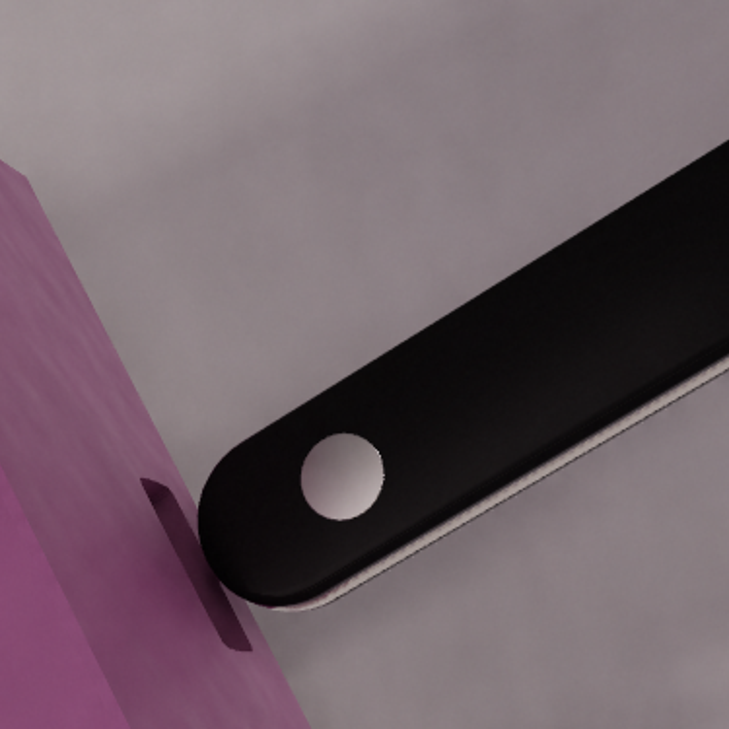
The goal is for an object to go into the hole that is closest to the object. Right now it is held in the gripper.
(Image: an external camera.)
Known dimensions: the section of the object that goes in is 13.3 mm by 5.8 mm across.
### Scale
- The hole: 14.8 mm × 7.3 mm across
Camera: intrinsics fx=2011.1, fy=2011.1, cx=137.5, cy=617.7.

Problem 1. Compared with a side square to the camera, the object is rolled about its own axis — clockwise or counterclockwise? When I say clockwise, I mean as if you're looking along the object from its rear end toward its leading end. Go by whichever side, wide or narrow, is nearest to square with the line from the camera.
clockwise

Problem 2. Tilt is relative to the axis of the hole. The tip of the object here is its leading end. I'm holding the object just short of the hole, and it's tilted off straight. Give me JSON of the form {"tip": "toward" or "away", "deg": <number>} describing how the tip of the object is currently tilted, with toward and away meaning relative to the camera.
{"tip": "away", "deg": 3}

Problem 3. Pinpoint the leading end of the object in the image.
(215, 565)

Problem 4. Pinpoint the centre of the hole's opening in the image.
(196, 565)

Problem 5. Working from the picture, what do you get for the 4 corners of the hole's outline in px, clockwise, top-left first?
(135, 474), (170, 487), (256, 653), (224, 648)

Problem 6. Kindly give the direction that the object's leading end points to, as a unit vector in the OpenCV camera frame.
[-0.81, 0.48, 0.34]

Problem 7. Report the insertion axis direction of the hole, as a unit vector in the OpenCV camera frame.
[-0.82, 0.49, 0.28]

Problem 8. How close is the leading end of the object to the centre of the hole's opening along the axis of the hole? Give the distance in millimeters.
1 mm

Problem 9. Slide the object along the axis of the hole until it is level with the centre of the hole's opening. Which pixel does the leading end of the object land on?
(206, 571)
